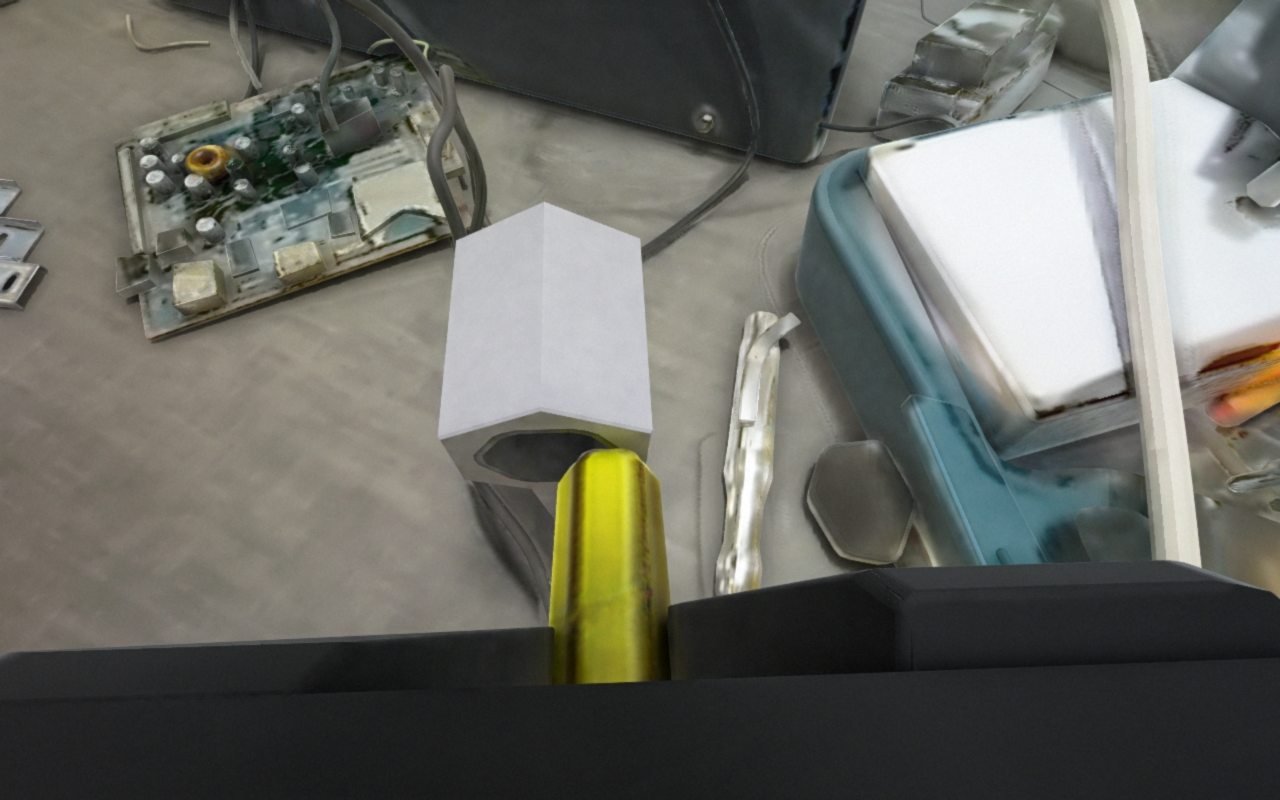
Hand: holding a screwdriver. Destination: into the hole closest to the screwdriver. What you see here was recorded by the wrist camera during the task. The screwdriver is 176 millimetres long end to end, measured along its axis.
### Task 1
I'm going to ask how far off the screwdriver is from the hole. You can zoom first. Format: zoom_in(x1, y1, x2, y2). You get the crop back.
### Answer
zoom_in(370, 390, 770, 790)
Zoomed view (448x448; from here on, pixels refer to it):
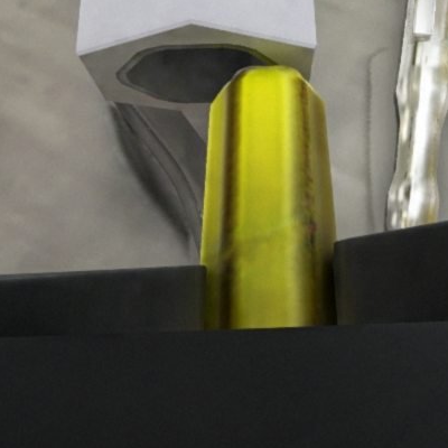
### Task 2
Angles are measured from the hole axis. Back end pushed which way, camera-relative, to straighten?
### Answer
Away from the camera.
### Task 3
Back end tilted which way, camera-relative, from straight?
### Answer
Toward the camera.
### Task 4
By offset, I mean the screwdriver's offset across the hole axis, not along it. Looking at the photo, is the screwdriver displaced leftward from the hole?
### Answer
No
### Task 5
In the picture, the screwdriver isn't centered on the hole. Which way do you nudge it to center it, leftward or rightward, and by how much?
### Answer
Leftward, 11 mm
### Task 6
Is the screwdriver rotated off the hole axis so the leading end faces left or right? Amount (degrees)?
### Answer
1° right
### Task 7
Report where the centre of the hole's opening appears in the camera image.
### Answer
(202, 76)
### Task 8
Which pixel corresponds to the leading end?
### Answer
(266, 80)
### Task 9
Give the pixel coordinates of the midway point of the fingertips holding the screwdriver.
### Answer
(270, 303)
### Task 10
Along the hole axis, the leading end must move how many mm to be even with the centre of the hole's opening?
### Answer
1 mm
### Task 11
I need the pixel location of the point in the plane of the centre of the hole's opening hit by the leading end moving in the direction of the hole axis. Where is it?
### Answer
(266, 74)
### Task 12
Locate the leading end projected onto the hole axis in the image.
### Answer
(202, 82)
